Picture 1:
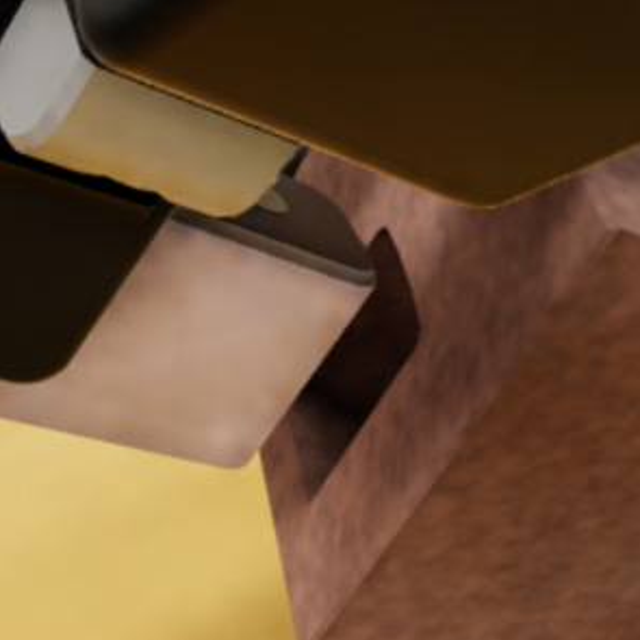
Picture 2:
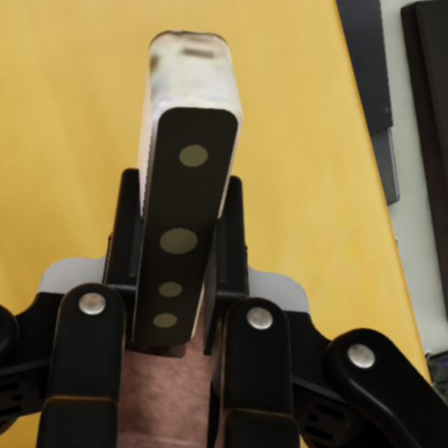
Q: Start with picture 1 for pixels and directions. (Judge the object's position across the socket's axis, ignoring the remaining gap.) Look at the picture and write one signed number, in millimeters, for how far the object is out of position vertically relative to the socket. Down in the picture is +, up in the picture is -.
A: -2 mm
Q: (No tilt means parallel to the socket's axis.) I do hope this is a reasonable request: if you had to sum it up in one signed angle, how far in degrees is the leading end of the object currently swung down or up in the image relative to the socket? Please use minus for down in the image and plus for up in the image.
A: -3°
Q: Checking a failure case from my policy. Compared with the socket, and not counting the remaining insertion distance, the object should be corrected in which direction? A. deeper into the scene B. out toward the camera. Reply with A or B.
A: A
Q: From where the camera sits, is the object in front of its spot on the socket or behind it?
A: in front
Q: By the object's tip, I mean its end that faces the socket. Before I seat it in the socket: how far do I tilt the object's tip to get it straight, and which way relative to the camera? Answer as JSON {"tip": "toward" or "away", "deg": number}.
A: {"tip": "toward", "deg": 10}
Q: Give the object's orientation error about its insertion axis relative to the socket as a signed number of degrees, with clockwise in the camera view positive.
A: -7°
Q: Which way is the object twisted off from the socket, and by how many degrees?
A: Counterclockwise, 7°
